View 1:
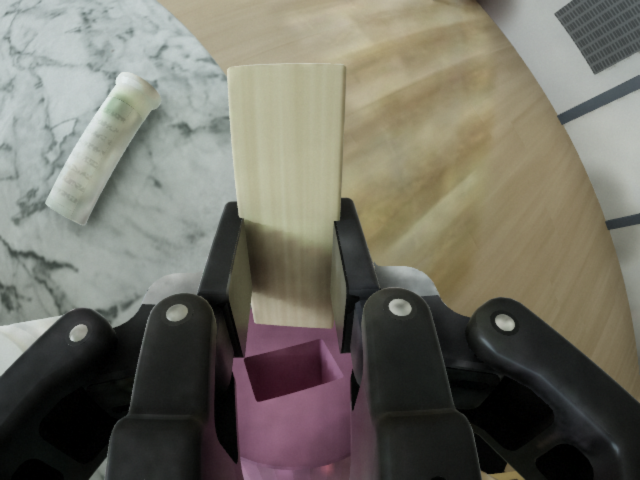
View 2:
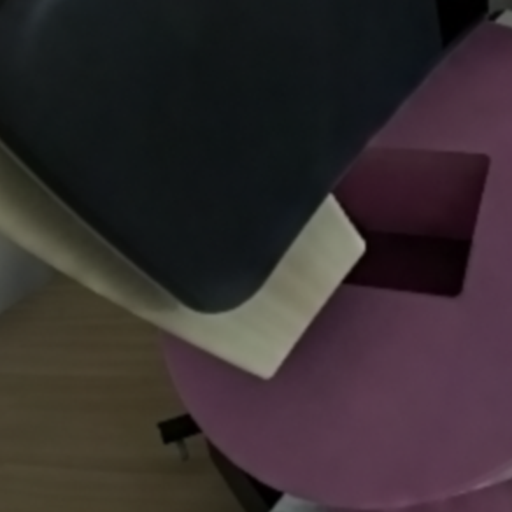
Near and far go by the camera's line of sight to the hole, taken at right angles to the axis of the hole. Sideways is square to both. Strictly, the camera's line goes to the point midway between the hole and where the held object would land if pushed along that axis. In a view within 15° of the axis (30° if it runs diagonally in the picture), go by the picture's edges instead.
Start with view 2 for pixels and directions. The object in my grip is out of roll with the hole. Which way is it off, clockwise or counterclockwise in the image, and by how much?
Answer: Clockwise, by 25°.
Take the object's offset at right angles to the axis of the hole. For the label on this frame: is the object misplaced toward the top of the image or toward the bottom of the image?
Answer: Bottom
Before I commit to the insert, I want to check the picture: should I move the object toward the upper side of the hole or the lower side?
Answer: Move it toward the upper side in the picture.
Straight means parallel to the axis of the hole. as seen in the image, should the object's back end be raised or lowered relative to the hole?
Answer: it should be lowered.
